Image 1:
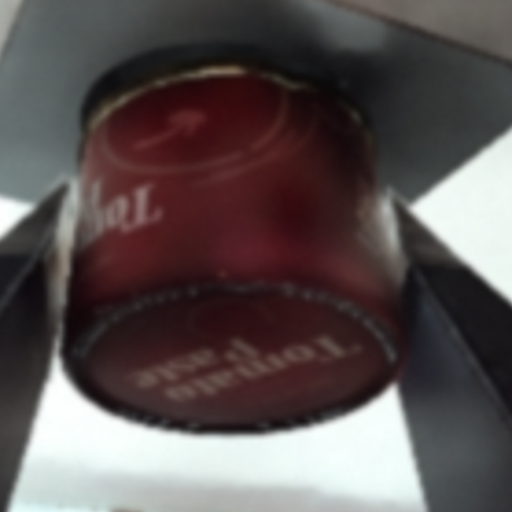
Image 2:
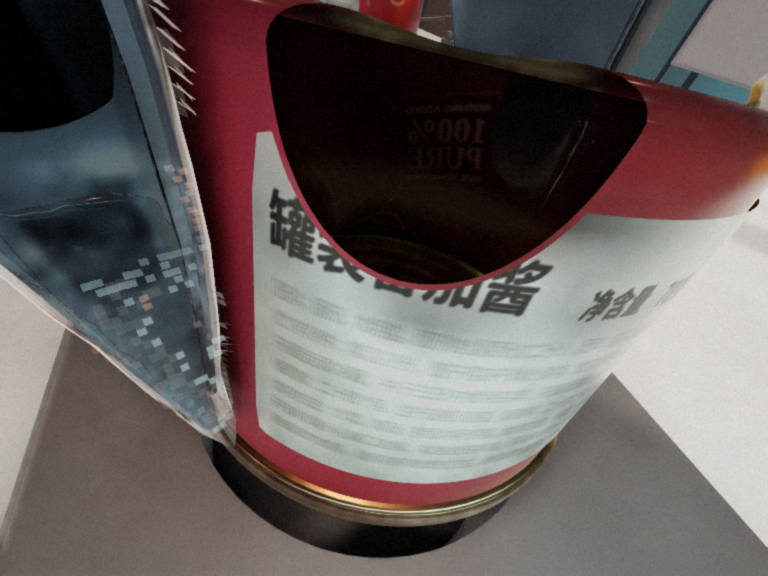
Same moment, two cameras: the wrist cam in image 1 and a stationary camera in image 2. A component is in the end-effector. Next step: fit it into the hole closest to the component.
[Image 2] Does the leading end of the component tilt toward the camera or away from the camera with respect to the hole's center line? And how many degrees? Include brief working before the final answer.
Leading end at (384, 334)
30 mm back along its center line: (435, 140)
If it were straight, that would be at (444, 153)
The difference has a component of 11.4 px away from the camera
At about 3.29 px/mm, that's 11.4 / 3.29 = 3.5 mm
Its rear end leans asin(3.5 / 30) = 7° that way, so its leading end points toward the camera
Answer: Toward, 7 degrees
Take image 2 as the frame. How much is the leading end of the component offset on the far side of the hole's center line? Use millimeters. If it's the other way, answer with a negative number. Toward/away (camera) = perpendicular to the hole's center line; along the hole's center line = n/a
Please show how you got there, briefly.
Image 2: leading end at (384, 334), hole at (376, 352)
Image 1: leading end at (227, 157), hole at (225, 135)
Let g be the gap along the axis, d the offset away from image 2's camera, and s the offset to the right in image 2
s ≈ 0.3 mm
In image 2 it looks 3.1 mm out along the axis: 0.6 g + 0.8 d = 3.1
In image 1 it looks 3.9 mm out along the axis: 0.84 g - 0.3 d + 0.46 s = 3.9
Solving: g = 4.6 mm, d = 0.4 mm
Answer: 0.4
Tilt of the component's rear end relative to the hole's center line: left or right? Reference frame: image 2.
Left
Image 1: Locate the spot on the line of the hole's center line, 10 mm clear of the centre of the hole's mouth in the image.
(223, 182)
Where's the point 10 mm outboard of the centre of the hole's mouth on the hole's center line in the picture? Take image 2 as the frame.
(389, 313)
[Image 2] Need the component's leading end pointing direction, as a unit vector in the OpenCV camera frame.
[-0.19, 0.79, 0.58]
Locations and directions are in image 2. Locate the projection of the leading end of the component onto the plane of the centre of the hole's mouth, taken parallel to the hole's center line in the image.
(378, 351)
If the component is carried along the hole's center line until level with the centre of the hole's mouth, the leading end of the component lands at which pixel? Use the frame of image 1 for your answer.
(228, 135)
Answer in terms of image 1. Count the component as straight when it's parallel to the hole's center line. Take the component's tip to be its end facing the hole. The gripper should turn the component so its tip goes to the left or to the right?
So the tip goes to the right.
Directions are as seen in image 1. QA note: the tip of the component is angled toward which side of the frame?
Left
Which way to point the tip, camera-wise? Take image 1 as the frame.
Toward the camera.
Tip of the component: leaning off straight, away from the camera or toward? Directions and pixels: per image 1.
Away
